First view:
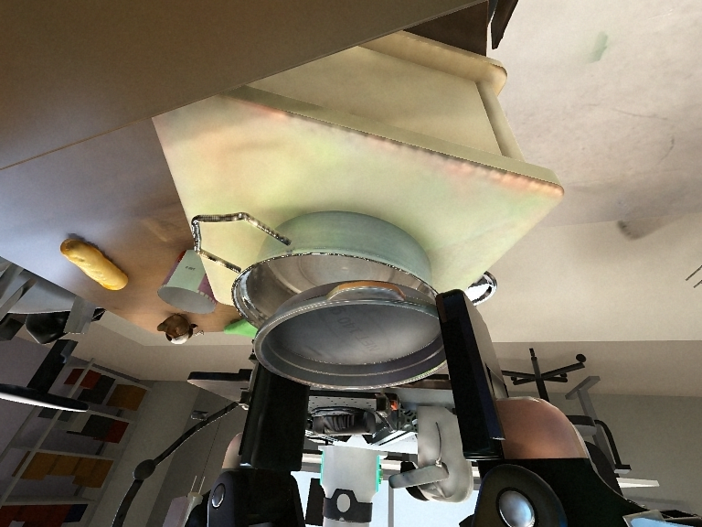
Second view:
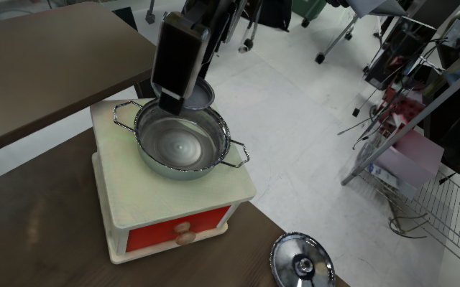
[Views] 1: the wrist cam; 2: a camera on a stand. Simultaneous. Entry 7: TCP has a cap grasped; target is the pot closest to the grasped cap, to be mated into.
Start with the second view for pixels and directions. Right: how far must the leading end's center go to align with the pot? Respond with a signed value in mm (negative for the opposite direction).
+13.7
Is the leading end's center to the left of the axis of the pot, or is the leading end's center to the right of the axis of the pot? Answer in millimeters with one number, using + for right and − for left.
-13.7
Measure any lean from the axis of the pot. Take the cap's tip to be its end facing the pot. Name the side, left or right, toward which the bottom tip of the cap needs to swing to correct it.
right
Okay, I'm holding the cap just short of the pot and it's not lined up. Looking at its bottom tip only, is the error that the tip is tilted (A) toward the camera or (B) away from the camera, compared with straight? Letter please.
A
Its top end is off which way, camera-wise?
Away from the camera.
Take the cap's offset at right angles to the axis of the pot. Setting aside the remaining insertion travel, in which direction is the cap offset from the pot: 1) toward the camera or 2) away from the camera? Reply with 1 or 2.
2
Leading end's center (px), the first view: (357, 331)
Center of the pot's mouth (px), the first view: (338, 319)
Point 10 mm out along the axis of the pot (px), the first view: (336, 339)
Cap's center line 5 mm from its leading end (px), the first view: (358, 344)
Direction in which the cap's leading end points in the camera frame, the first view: [-0.02, -0.75, 0.66]
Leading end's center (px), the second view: (181, 93)
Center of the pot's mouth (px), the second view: (184, 130)
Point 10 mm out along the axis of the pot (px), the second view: (186, 123)
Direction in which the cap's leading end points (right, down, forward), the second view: [-0.37, 0.69, 0.63]
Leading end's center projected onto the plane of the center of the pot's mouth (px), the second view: (178, 106)
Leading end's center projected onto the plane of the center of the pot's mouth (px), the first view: (361, 285)
